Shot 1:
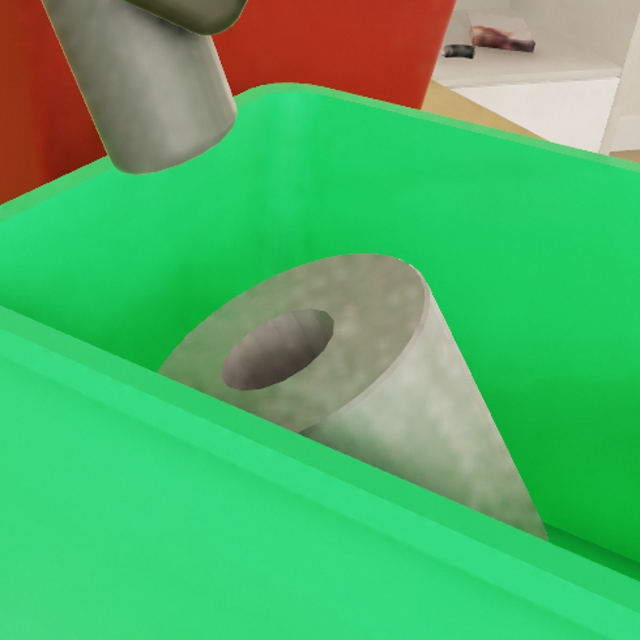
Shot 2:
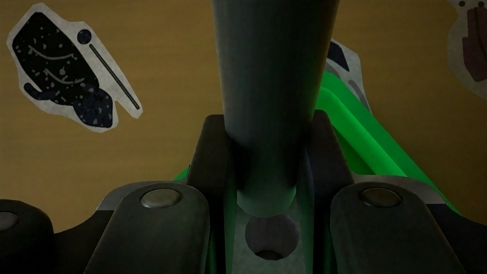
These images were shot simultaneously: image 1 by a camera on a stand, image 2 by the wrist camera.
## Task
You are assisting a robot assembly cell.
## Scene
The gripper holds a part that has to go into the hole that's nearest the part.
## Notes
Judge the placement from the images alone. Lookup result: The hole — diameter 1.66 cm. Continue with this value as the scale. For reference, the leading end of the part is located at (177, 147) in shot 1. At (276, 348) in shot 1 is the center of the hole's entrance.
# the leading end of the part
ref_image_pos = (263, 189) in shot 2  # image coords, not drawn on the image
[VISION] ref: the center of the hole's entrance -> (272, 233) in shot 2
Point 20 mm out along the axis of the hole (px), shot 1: (206, 229)
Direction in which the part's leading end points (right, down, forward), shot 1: [0.39, 0.79, 0.48]
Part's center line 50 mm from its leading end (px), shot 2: (269, 83)
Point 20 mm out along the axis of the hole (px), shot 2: (275, 204)
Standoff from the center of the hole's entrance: 32 mm
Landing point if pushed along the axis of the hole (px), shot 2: (260, 238)
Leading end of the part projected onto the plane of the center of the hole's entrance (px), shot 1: (295, 352)
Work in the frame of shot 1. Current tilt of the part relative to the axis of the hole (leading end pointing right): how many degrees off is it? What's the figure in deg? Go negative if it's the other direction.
-8
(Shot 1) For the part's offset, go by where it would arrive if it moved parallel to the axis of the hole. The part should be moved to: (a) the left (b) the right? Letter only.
a
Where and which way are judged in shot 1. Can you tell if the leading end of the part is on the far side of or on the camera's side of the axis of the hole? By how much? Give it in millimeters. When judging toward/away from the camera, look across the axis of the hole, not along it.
Camera's side, 3 mm
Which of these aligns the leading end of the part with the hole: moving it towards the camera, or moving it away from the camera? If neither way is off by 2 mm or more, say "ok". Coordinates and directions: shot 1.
Away
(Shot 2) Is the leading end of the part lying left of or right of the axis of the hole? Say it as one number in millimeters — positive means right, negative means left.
-3
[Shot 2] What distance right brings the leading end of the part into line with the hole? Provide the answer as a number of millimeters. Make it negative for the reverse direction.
3
